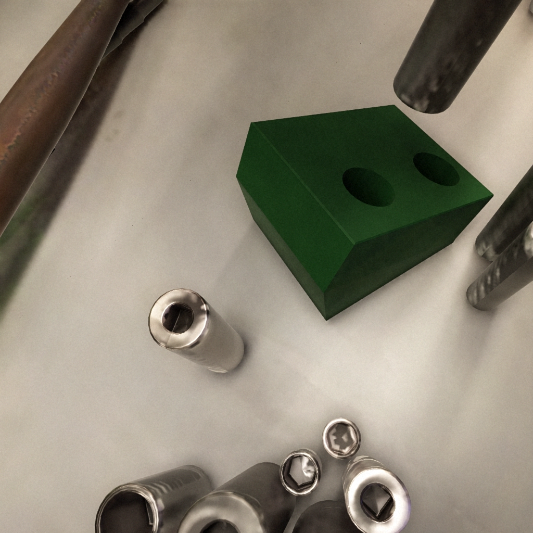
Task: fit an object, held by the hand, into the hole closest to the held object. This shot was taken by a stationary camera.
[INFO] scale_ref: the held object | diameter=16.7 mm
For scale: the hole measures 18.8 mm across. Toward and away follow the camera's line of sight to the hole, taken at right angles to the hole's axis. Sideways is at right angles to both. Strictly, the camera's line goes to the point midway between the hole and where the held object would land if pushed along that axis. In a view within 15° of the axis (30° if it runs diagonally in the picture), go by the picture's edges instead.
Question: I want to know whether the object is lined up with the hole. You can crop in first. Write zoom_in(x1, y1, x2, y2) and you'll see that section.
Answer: zoom_in(223, 0, 533, 310)
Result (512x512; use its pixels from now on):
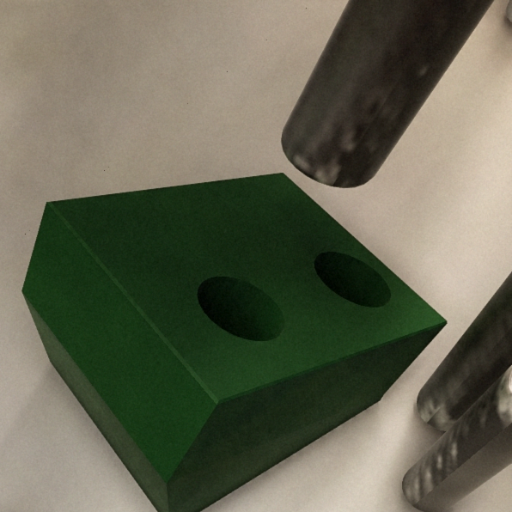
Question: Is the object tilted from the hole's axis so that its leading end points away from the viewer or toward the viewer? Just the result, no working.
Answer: away
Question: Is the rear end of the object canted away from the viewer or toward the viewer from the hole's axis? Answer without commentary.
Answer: toward
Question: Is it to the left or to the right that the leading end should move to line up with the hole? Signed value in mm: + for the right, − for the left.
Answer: +0.6
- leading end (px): (326, 154)
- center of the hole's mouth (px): (241, 307)
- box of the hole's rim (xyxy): [197, 276, 284, 341]
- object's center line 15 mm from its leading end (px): (376, 70)
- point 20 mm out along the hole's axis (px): (290, 223)
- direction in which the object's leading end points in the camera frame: [-0.18, 0.49, 0.85]
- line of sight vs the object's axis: 58°
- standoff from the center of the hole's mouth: 33.2 mm
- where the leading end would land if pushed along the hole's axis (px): (238, 306)
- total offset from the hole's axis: 0.6 mm
